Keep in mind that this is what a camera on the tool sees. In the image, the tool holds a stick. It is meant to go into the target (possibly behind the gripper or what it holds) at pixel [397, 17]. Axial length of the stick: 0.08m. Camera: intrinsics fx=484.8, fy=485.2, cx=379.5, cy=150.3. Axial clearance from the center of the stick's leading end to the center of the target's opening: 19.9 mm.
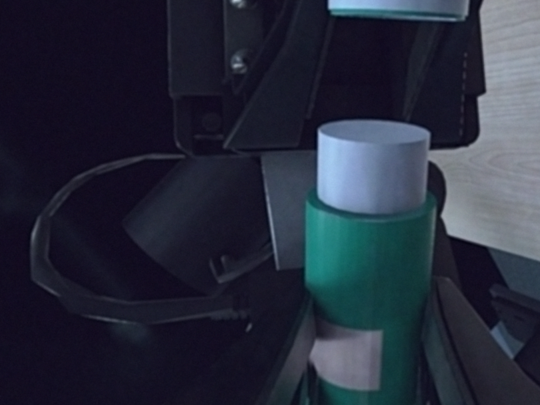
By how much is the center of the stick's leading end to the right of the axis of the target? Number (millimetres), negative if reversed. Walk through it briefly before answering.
Leading end at (374, 130), target at (397, 17)
Gap along the axis ≈ 19.9 mm
Pushed straight in, it lands at (379, 15)
Its miss has a component of 17.8 px to the left
Scale that way ≈ 5.71 px/mm
Offset = 17.8 / 5.71 = 3.1 mm
Answer: -3.1
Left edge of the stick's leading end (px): (319, 127)
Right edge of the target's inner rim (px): (456, 19)
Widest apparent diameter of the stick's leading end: 111 px
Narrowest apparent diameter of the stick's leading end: 23 px
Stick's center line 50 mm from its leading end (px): (363, 370)
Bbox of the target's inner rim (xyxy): [338, 13, 456, 20]
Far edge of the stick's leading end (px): (376, 120)
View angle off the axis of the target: 89 degrees
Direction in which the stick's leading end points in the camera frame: [0.05, -0.97, -0.24]
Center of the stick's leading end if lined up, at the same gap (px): (391, 125)
